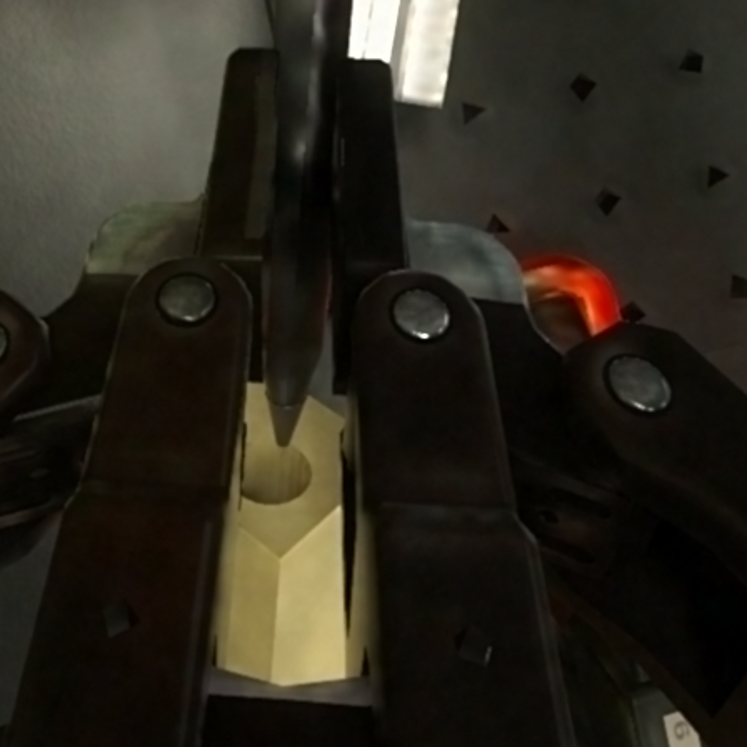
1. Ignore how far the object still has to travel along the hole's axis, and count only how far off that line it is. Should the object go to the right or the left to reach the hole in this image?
The left
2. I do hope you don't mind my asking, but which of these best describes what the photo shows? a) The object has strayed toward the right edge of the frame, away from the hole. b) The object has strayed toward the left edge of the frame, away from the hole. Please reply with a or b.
a
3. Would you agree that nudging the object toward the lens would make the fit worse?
Yes
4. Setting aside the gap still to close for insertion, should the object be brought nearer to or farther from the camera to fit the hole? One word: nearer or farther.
farther
